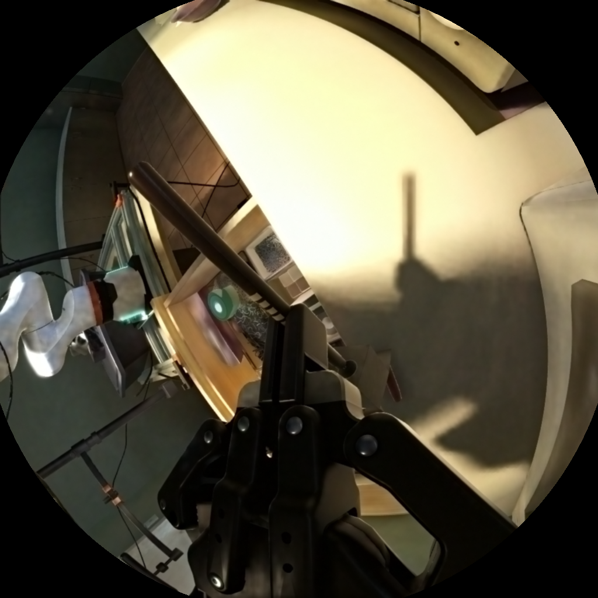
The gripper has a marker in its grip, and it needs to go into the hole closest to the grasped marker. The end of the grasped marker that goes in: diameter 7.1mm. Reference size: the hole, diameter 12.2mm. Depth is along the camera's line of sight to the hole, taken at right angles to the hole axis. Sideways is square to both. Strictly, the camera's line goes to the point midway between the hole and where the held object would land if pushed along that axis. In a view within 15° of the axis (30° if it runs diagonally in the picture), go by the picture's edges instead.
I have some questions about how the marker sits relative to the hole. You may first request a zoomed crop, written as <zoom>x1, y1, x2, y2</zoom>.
<zoom>290, 310, 390, 410</zoom>
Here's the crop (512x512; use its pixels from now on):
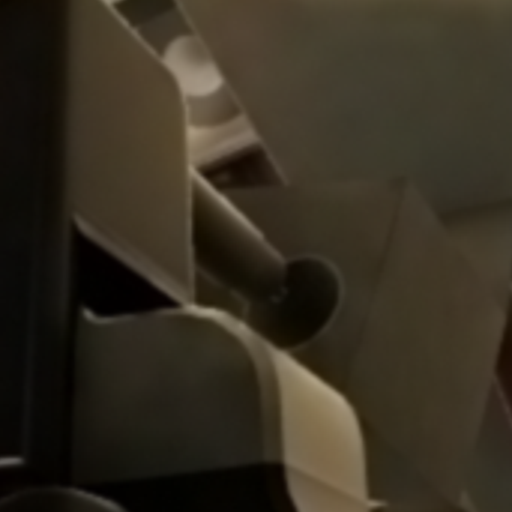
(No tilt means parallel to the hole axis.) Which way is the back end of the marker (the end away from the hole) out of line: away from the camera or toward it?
Toward it
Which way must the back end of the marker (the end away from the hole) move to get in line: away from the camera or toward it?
Away from the camera
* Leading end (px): (280, 295)
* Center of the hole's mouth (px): (292, 303)
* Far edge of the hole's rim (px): (266, 276)
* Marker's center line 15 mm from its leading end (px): (226, 247)
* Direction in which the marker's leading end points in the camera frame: [0.53, 0.57, 0.63]
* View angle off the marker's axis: 29.8°
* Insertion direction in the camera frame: [0.60, 0.68, 0.42]
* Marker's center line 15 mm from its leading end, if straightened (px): (212, 224)
